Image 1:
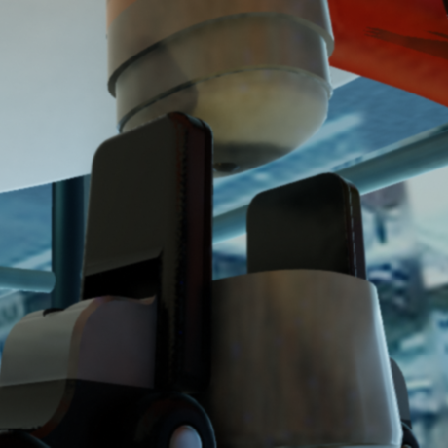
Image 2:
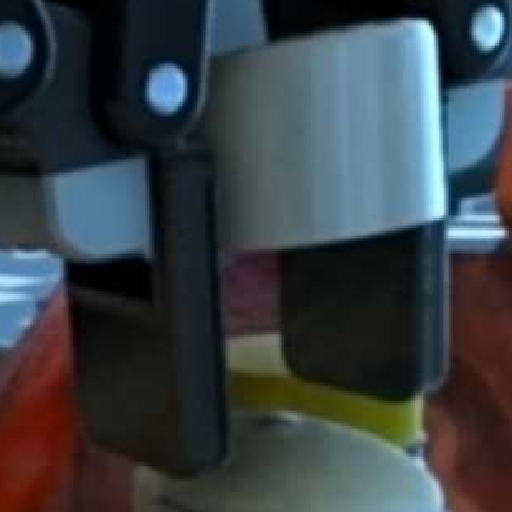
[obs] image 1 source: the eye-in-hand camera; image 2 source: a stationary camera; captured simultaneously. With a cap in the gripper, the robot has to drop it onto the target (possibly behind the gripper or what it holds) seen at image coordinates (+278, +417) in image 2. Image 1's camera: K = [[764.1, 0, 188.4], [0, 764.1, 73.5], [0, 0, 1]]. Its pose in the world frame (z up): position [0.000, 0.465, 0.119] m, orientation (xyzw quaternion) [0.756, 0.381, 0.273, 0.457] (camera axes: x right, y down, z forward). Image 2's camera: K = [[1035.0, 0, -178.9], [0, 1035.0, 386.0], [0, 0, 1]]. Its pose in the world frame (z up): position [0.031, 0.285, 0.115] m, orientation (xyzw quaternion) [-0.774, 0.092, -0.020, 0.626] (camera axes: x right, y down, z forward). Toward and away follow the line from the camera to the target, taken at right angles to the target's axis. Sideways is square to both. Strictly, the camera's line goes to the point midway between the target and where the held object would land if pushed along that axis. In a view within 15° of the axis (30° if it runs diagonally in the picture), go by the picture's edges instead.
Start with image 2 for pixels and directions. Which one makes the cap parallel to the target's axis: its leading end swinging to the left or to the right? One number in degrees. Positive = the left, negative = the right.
5
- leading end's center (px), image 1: (235, 311)
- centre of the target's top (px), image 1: (226, 169)
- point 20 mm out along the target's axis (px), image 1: (237, 290)
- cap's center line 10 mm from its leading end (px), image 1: (241, 381)
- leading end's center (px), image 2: (248, 232)
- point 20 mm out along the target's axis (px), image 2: (280, 261)
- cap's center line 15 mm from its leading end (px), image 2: (237, 110)
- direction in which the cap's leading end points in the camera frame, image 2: [0.17, 0.97, 0.18]
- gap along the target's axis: 24 mm
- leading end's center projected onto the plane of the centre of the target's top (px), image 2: (247, 418)
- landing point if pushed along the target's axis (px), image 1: (222, 163)
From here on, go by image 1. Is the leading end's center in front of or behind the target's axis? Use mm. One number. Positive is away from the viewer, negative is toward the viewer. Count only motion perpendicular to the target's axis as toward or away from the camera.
-4
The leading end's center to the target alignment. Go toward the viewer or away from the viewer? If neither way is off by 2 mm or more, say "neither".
away
